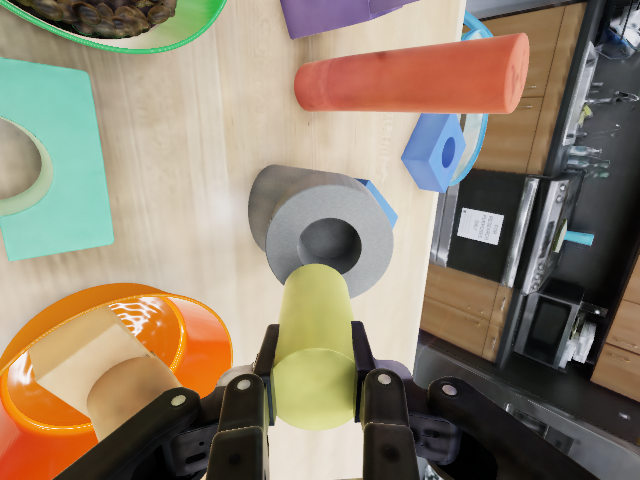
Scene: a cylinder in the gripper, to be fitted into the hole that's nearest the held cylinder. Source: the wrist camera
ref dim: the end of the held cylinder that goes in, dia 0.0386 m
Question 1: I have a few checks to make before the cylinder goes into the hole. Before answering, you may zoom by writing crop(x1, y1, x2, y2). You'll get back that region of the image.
crop(140, 160, 450, 470)
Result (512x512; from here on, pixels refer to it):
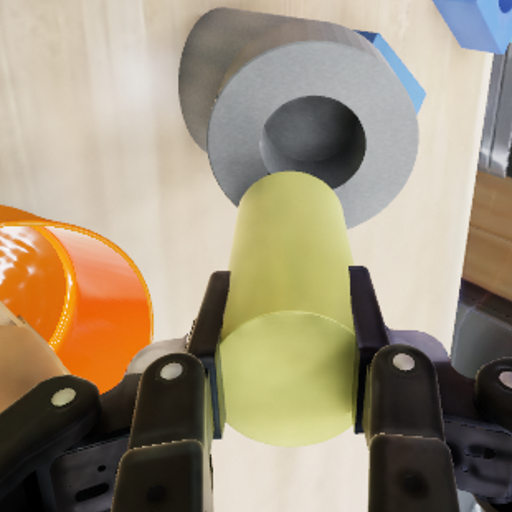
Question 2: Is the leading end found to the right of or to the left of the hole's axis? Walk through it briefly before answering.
Leading end at (290, 219), hole at (313, 146)
Gap along the axis ≈ 15.9 mm
Pushed straight in, it lands at (290, 197)
Its miss has a component of 25.6 px to the left
Scale that way ≈ 2.63 px/mm
Offset = 25.6 / 2.63 = 9.7 mm
Answer: Left
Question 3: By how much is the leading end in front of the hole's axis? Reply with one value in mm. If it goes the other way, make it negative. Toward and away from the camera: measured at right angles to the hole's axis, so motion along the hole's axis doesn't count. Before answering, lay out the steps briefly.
Leading end at (290, 219), hole at (313, 146)
Gap along the axis ≈ 15.9 mm
Pushed straight in, it lands at (290, 197)
Its miss has a component of 49.9 px away from the viewer
Scale that way ≈ 2.35 px/mm
Offset = 49.9 / 2.35 = 21.2 mm
Answer: -21.2
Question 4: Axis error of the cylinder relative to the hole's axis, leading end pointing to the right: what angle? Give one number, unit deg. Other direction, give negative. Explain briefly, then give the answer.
Leading end at (290, 219)
50 mm back along its center line: (290, 311)
If it were straight, that would be at (291, 319)
The difference has a component of 0.3 px to the left
At about 3.7 px/mm, that's 0.3 / 3.7 = 0.1 mm
Its rear end leans asin(0.1 / 50) = 0° that way
Answer: 0
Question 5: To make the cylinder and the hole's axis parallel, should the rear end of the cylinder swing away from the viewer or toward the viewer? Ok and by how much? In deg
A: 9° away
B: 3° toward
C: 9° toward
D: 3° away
D
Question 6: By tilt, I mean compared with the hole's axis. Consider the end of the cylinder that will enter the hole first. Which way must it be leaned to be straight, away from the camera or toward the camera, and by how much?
Toward the camera, 3°
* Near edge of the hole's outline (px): (310, 95)
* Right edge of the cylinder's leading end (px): (343, 216)
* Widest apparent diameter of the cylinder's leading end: 106 px
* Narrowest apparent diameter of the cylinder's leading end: 94 px
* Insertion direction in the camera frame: [-0.02, -0.38, 0.92]
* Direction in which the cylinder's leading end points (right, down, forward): [-0.01, -0.34, 0.94]
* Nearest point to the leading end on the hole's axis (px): (315, 165)
